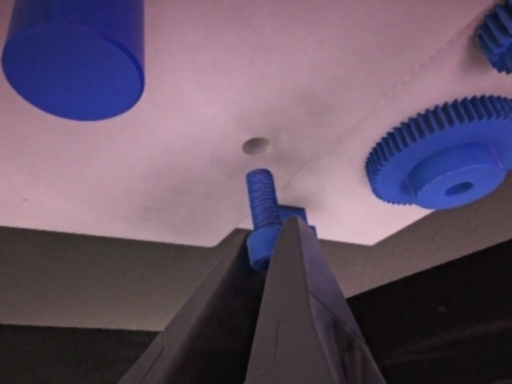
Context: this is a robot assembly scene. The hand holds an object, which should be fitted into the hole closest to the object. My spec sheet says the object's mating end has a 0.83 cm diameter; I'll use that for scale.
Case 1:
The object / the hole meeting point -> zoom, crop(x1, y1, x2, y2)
crop(180, 120, 350, 290)
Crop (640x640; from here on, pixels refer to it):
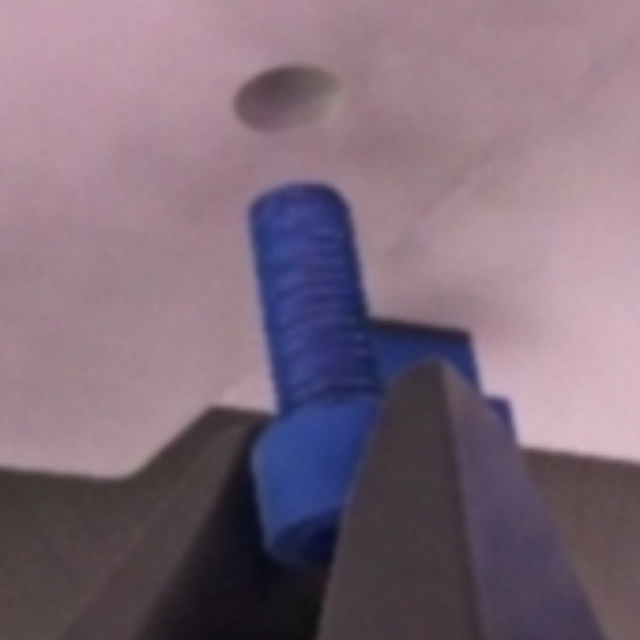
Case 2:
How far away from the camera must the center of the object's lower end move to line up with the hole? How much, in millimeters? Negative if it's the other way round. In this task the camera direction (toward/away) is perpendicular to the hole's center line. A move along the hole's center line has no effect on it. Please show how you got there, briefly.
Leading end at [298, 210], hole at [289, 101]
Gap along the axis ≈ 9.1 mm
Pushed straight in, it lands at [283, 119]
Its miss has a component of 16.5 px away from the camera
Scale that way ≈ 6.98 px/mm
Offset = 16.5 / 6.98 = 2.4 mm
Answer: -2.4
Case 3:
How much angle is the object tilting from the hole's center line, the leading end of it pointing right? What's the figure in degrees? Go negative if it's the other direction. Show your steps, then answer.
Leading end at [298, 210]
20 mm back along its center line: [338, 433]
If it were straight, that would be at [336, 435]
The difference has a component of 2.6 px right
At about 13.4 px/mm, that's 2.6 / 13.4 = 0.2 mm
Its tail end leans asin(0.2 / 20) = 1° that way, so its leading end points left
Answer: -1
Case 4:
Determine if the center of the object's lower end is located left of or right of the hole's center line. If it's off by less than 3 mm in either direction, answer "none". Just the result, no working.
none
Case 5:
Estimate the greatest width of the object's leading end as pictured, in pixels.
103
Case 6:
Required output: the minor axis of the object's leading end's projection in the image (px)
55
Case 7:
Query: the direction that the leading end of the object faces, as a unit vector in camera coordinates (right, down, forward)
[-0.15, -0.85, 0.50]
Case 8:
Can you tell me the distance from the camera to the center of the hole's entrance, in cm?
13.1 cm
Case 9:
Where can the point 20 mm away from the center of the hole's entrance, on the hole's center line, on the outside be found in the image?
[325, 312]
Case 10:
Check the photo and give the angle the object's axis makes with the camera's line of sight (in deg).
58
